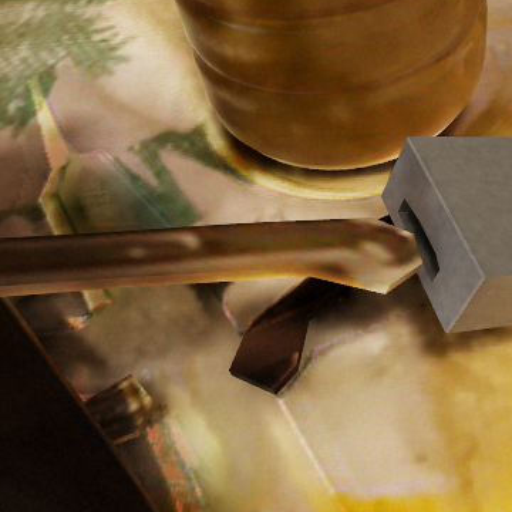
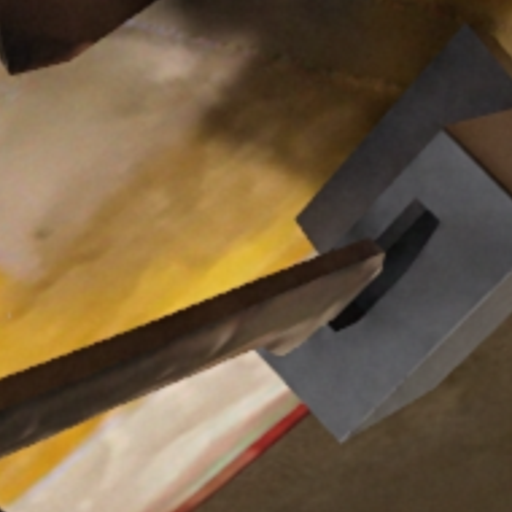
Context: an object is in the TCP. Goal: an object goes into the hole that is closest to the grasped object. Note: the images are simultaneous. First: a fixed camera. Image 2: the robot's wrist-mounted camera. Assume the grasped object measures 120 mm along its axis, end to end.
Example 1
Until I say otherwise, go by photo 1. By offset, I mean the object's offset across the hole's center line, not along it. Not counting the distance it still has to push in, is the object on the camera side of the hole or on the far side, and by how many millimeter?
On the camera side, 1 mm.

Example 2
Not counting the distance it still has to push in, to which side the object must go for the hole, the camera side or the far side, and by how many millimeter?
To the far side, 1 mm.

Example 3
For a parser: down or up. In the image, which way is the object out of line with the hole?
down

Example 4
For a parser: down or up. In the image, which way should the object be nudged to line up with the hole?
up

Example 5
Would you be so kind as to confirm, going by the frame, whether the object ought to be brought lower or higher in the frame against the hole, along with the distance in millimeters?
Higher, 3 mm
